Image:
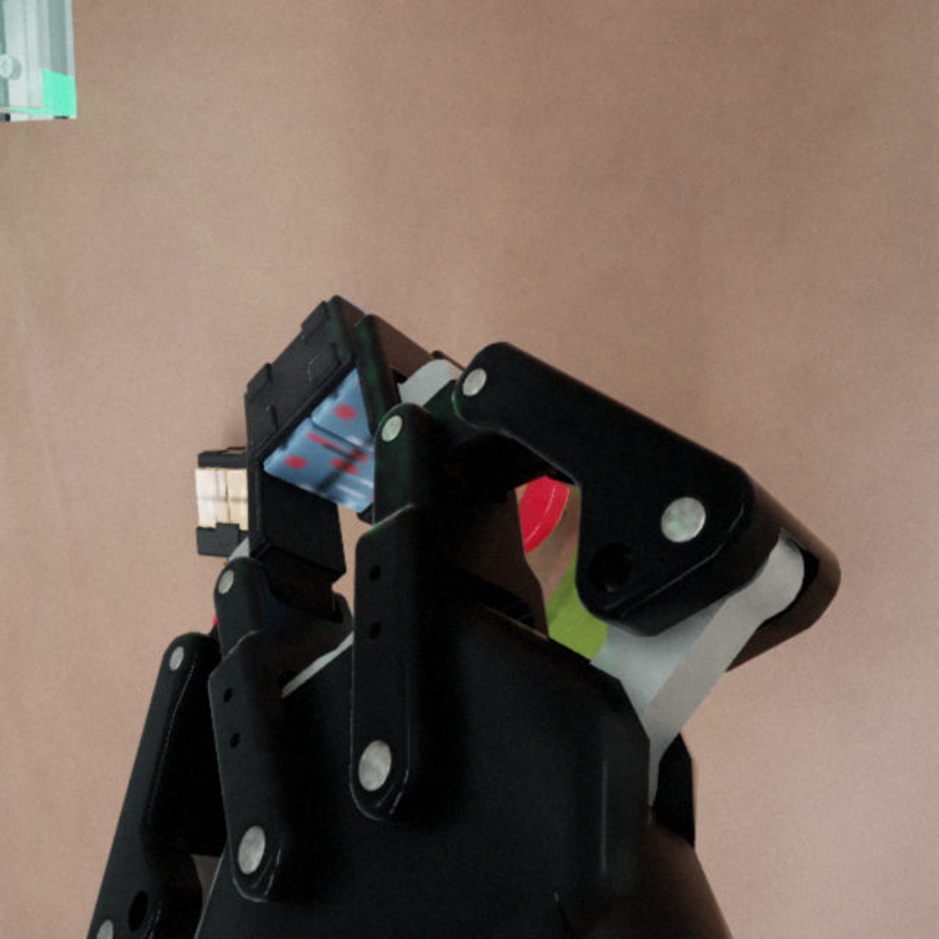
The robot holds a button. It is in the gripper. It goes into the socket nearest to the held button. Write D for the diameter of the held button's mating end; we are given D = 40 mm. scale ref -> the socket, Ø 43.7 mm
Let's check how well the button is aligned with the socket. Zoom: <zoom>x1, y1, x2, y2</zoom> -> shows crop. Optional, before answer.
<zoom>200, 290, 680, 770</zoom>
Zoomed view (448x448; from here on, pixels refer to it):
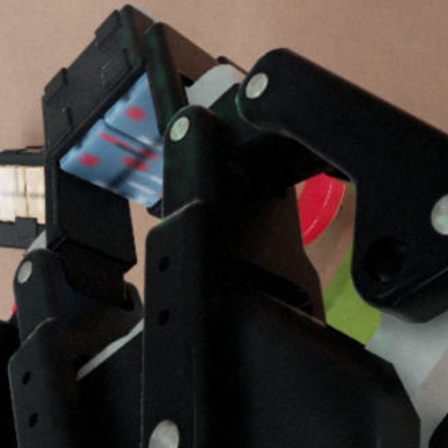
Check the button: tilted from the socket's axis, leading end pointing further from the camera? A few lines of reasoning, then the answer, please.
If it were straight, the button would be seen about 64° from end-on
It's seen about 46° from end-on
Its tail end leans 64 - 46 = 18° nearer to the camera, so its leading end points further from the camera
So: yes
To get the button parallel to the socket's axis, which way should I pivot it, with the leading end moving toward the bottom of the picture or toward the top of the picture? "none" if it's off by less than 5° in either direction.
none
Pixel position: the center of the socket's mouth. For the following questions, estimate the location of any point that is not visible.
[295, 252]
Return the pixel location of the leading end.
[298, 195]
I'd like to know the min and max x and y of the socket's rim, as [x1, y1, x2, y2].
[252, 192, 342, 316]
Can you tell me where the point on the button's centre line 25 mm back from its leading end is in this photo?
[244, 165]
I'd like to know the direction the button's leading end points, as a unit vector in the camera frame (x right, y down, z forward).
[0.67, 0.37, 0.64]
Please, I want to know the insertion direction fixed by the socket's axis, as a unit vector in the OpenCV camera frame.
[0.79, 0.50, 0.36]
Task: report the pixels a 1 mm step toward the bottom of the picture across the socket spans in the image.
3.2
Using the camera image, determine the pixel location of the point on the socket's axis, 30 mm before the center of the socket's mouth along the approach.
[219, 206]
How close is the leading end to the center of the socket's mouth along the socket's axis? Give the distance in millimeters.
9.4 mm
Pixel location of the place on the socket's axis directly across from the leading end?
[272, 238]
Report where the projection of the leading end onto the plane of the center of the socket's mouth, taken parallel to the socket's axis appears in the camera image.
[321, 209]
